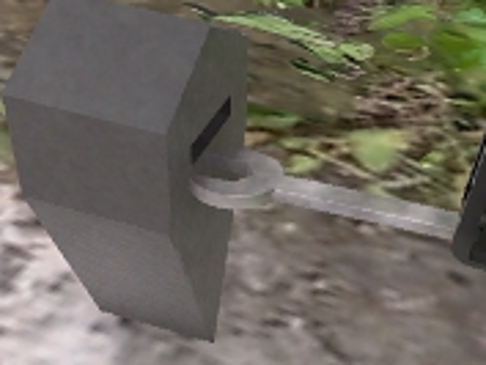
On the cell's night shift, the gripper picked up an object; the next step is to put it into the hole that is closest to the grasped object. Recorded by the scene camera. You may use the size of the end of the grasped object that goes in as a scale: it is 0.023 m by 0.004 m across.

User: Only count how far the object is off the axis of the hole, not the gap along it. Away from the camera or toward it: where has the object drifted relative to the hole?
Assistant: Toward it
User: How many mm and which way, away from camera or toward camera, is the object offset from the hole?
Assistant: 9.6 mm toward the camera.
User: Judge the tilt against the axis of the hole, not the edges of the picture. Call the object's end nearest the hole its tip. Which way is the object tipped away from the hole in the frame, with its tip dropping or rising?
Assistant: dropping
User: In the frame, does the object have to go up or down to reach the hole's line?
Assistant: It has to go up in the frame.
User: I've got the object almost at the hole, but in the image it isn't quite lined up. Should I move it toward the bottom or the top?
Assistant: top
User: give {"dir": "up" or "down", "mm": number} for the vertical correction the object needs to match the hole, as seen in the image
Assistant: {"dir": "up", "mm": 10.4}
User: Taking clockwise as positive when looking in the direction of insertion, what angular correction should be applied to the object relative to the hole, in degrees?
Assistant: -8°
